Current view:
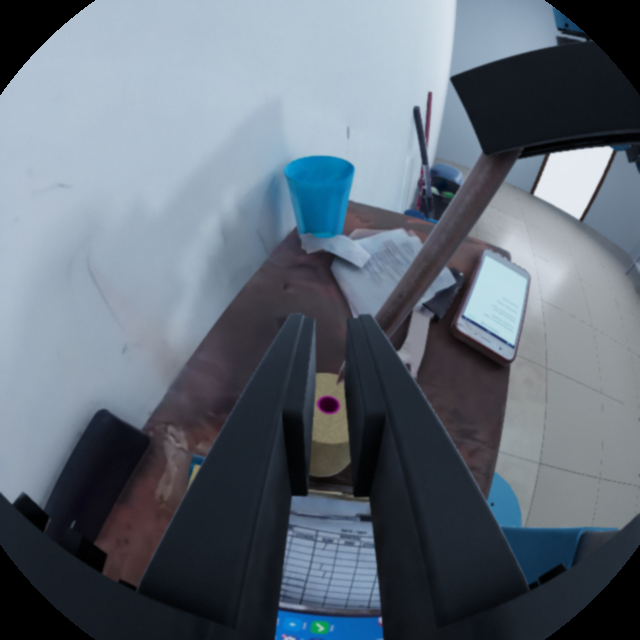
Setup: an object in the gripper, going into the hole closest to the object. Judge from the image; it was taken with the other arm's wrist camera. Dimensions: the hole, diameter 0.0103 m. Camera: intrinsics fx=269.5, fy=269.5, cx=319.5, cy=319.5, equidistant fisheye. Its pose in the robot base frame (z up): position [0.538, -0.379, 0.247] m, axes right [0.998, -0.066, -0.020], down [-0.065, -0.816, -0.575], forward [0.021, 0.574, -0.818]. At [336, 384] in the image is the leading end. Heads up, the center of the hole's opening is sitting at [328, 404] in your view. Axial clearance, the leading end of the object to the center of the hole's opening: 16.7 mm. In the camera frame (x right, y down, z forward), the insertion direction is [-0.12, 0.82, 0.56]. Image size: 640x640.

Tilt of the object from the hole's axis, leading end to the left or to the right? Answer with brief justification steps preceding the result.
Leading end at [336, 384]
50 mm back along its center line: [389, 316]
If it were straight, that would be at [357, 296]
The difference has a component of 35.0 px to the right
At about 2.61 px/mm, that's 35.0 / 2.61 = 13.4 mm
Its tail end leans asin(13.4 / 50) = 16° that way, so its leading end points to the left
=> left
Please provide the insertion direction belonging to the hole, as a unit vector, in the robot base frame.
[-0.17, -0.34, -0.93]
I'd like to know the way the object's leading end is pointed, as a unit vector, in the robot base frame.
[-0.38, -0.14, -0.91]
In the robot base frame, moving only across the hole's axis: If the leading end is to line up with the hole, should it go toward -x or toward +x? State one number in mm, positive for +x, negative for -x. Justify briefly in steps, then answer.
Move to the right ≈ -1.6 mm, along [0.95, -0.31, -0.06]
Move further from the camera ≈ -0.8 mm, along [0.27, 0.89, -0.37]
x: -1.6 × 0.95 + -0.8 × 0.27 = -1.7 mm
=> -1.7
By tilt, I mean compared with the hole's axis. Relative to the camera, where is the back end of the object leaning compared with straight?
Toward the camera
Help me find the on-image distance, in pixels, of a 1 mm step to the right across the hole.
1.9
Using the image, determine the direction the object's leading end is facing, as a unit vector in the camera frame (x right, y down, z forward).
[-0.35, 0.66, 0.66]
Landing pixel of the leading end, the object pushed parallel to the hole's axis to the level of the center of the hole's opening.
[331, 404]
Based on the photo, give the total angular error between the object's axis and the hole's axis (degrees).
17°
